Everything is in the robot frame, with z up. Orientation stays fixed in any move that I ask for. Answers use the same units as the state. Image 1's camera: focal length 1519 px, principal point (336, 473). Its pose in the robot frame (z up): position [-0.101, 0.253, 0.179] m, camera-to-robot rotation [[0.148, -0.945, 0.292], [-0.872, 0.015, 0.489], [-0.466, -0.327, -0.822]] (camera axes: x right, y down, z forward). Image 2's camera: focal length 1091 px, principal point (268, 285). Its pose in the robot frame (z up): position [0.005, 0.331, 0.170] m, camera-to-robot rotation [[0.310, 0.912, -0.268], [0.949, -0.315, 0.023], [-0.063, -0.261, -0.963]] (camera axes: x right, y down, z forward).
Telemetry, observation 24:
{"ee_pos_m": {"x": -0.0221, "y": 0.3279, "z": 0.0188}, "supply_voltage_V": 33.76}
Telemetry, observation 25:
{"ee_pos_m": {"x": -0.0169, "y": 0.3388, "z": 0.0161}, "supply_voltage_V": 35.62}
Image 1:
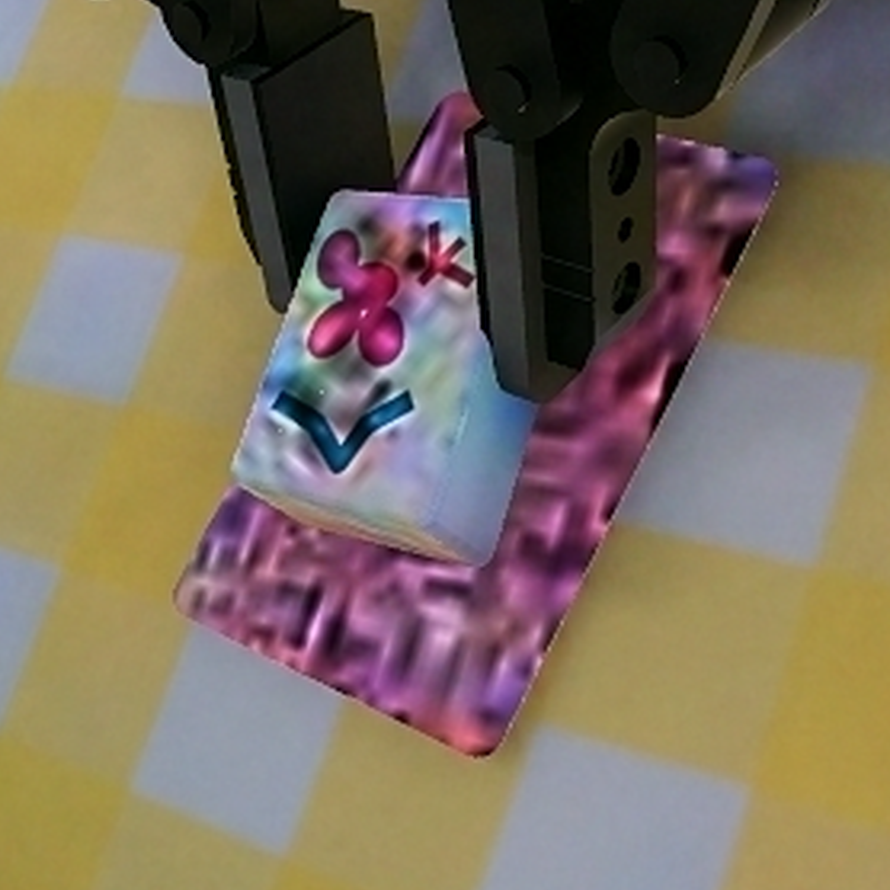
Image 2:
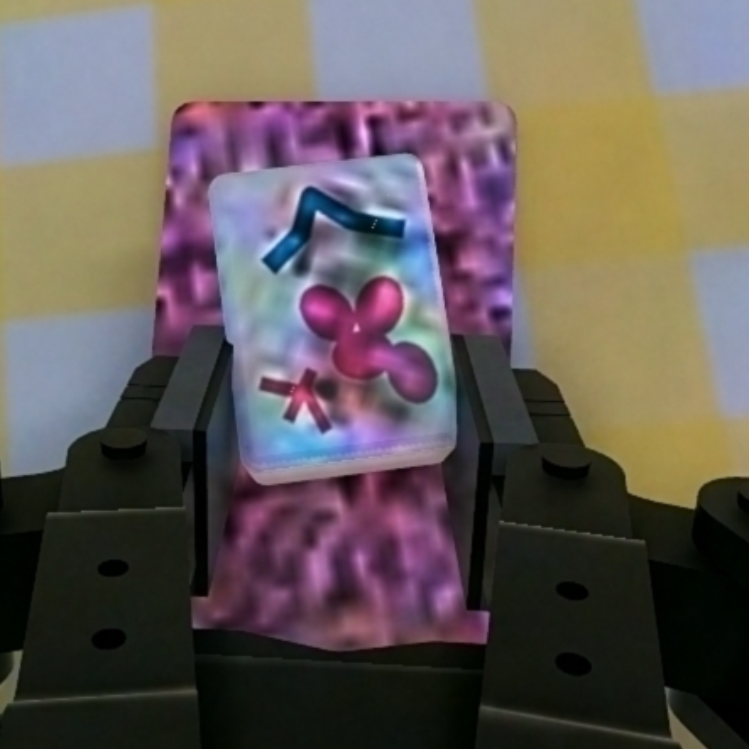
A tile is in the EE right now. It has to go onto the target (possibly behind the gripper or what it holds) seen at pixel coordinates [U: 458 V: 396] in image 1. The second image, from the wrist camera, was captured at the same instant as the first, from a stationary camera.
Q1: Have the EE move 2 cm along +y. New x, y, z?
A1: {"x": -0.0169, "y": 0.3588, "z": 0.0161}
